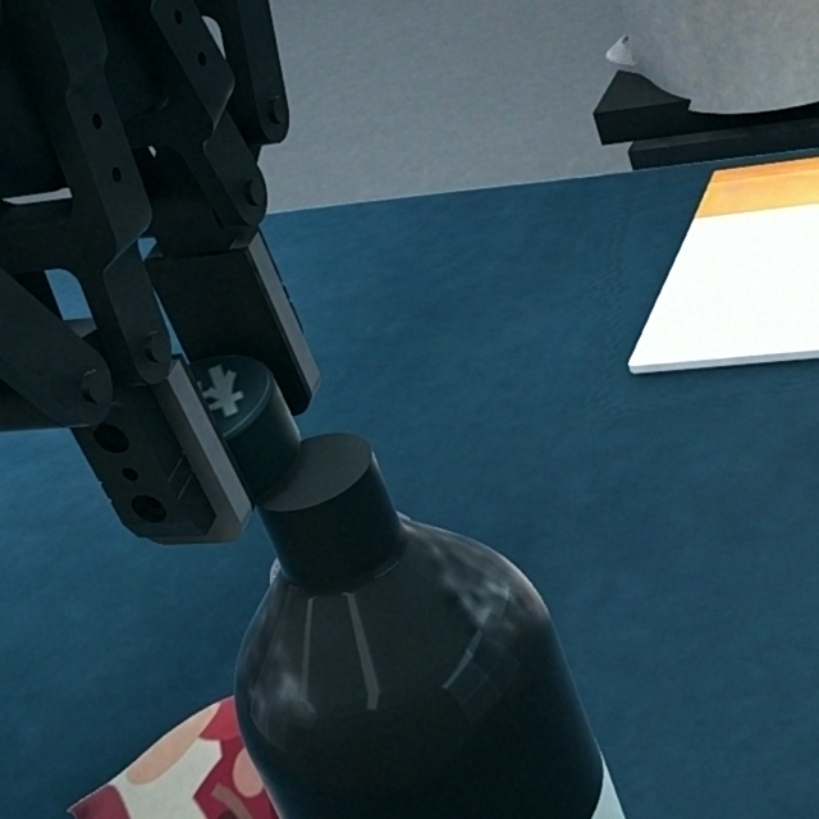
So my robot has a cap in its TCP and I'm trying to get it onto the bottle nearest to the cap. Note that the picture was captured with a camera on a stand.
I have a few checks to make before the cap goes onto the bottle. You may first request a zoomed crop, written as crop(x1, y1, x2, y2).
crop(0, 210, 510, 720)
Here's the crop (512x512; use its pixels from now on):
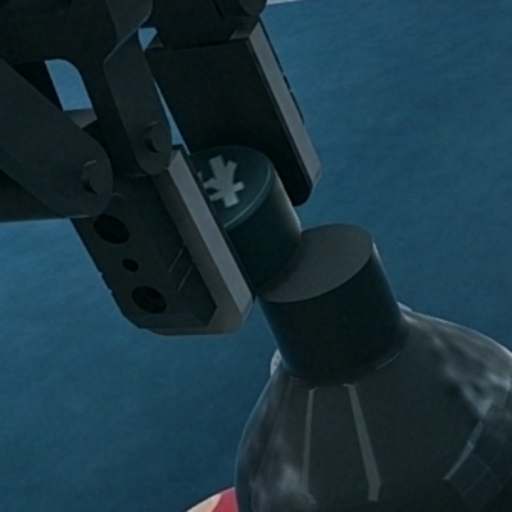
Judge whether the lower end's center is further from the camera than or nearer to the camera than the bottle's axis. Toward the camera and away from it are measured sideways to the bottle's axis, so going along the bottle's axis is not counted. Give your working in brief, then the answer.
Lower end at (226, 254), bottle at (310, 262)
Gap along the axis ≈ 3.3 mm
Pushed straight on, it lands at (232, 268)
Its miss has a component of 24.6 px further from the camera
Scale that way ≈ 2.67 px/mm
Offset = 24.6 / 2.67 = 9.2 mm
=> Further
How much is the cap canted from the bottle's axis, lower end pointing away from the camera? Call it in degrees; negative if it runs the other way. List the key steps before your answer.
Lower end at (226, 254)
10 mm back along its center line: (206, 213)
If it were straight, that would be at (207, 210)
The difference has a component of 1.9 px nearer to the camera
At about 2.52 px/mm, that's 1.9 / 2.52 = 0.8 mm
Its top leans asin(0.8 / 10) = 5° that way, so its lower end points further from the camera
=> 5
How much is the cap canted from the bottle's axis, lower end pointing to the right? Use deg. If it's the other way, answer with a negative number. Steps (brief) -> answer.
Lower end at (226, 254)
10 mm back along its center line: (206, 213)
If it were straight, that would be at (207, 210)
The difference has a component of 1.9 px to the left
At about 5.47 px/mm, that's 1.9 / 5.47 = 0.3 mm
Its top leans asin(0.3 / 10) = 2° that way, so its lower end points to the right
=> 2
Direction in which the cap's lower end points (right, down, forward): [0.32, 0.77, 0.56]
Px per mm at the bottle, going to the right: 5.5
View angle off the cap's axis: 57°
